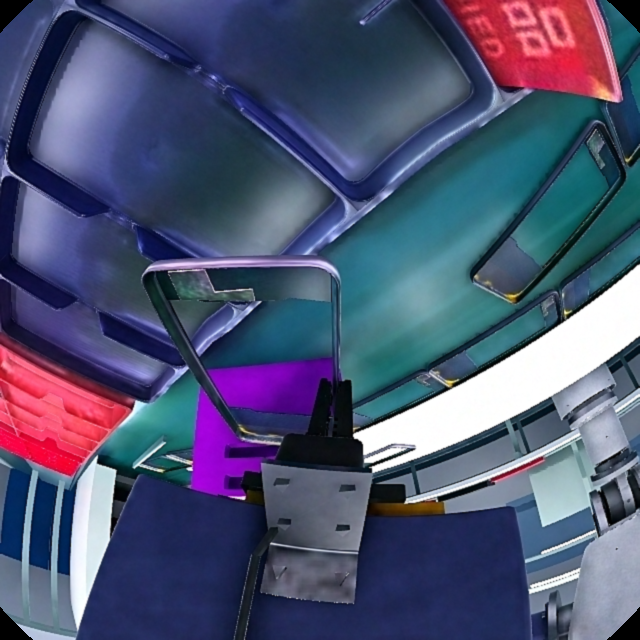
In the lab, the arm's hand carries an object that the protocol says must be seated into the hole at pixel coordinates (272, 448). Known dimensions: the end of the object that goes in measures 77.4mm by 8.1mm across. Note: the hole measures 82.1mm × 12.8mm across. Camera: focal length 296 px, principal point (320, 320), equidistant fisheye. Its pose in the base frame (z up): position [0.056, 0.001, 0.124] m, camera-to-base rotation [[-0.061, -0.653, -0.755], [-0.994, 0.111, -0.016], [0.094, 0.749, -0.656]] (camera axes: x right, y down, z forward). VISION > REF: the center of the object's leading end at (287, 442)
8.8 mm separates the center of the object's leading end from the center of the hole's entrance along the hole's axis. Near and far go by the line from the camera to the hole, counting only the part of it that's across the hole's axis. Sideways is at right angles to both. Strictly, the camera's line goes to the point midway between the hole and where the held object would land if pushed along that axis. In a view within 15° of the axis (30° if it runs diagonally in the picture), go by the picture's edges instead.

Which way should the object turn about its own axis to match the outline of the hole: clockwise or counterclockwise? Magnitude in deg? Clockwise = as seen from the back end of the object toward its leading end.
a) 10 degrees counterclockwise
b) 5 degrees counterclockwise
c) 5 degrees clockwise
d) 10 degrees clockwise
a
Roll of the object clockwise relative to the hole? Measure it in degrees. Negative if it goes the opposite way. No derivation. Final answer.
10
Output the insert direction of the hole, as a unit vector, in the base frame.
[-1.00, 0.00, 0.00]
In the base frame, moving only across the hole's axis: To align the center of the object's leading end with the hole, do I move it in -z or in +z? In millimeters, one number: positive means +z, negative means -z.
2.2
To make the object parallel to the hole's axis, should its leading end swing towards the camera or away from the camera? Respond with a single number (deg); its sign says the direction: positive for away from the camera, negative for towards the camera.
2
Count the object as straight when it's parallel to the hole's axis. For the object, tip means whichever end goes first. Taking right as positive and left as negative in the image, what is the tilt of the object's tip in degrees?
-2°
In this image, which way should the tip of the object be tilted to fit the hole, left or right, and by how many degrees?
Right, 2 degrees
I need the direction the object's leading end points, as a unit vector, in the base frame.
[-1.00, 0.02, 0.05]
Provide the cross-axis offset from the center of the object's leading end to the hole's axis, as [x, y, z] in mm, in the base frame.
[0.0, 14.0, 2.2]
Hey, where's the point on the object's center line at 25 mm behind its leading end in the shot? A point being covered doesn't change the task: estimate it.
(282, 430)
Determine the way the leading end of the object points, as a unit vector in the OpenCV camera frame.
[0.04, 0.69, 0.72]
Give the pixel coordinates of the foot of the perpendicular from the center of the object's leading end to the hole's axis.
(270, 445)
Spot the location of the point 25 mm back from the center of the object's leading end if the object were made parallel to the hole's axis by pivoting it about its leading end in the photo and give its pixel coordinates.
(282, 431)
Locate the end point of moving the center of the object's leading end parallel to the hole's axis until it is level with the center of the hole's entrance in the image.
(289, 445)
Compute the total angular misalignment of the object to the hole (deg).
3
